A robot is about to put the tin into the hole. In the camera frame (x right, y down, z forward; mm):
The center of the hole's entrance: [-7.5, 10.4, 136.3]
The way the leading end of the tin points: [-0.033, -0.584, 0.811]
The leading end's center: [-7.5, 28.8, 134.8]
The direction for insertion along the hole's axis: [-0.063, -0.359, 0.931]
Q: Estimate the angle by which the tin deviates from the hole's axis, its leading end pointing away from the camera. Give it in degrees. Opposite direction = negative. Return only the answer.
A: -15
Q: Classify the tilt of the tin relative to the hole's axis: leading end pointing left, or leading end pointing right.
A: Right
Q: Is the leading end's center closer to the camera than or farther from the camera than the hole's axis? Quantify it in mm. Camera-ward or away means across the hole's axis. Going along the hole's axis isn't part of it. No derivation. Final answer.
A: 16.7 mm farther
